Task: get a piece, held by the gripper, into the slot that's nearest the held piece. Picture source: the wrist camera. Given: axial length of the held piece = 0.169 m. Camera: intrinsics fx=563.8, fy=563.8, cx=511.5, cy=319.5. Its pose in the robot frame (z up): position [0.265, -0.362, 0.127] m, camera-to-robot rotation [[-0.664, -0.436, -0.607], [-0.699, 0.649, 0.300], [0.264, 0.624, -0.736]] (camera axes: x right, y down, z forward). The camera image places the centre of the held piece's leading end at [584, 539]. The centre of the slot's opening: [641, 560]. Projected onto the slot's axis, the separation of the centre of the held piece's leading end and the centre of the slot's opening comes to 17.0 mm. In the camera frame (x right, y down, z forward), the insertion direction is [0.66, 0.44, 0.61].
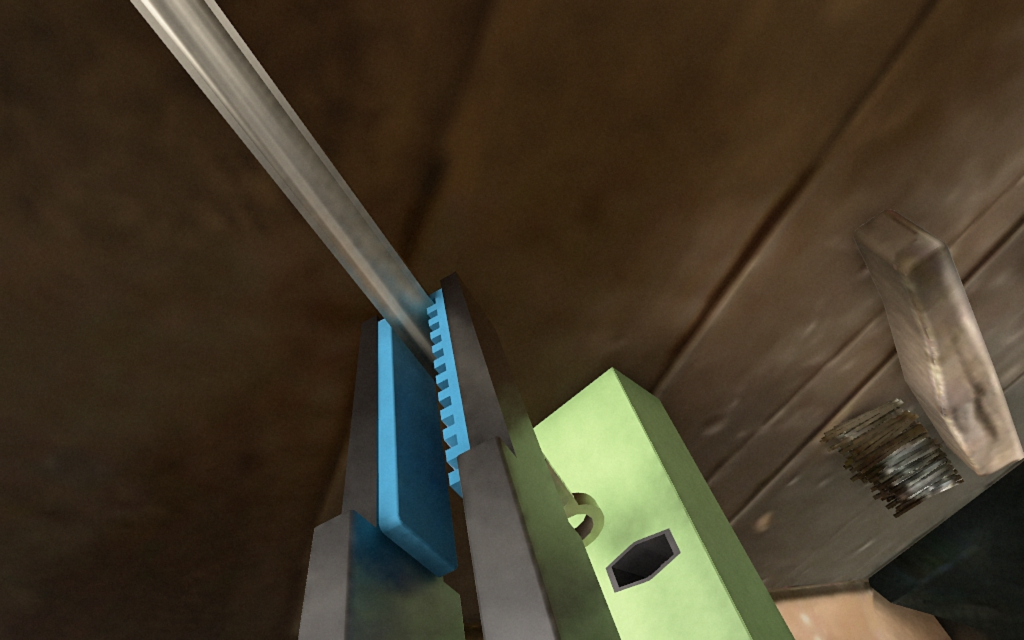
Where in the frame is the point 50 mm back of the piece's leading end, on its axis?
[497, 425]
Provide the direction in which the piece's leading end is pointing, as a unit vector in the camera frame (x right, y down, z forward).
[0.46, 0.72, 0.53]
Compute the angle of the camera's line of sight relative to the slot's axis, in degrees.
32°
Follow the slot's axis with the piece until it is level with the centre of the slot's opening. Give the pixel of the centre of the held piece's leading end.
[618, 551]
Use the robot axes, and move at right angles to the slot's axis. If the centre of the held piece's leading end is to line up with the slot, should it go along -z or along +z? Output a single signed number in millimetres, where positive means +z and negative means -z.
5.9
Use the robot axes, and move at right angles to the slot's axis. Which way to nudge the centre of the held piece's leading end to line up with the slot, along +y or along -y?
-y
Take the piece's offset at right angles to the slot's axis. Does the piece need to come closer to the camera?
Yes.
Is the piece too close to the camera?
No.
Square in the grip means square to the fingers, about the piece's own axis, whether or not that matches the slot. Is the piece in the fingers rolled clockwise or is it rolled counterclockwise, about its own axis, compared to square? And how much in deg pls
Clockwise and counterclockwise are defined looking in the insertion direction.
Counterclockwise, 10°
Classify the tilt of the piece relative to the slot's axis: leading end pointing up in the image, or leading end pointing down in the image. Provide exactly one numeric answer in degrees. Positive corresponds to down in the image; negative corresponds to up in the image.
20
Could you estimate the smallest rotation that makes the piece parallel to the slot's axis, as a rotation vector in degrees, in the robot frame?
[0, -11, 18]
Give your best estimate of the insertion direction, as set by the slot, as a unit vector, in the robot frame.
[-1.00, 0.00, 0.00]
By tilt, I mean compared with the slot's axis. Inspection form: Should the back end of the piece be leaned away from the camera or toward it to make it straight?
The back end should be leaned 5° away from the camera.
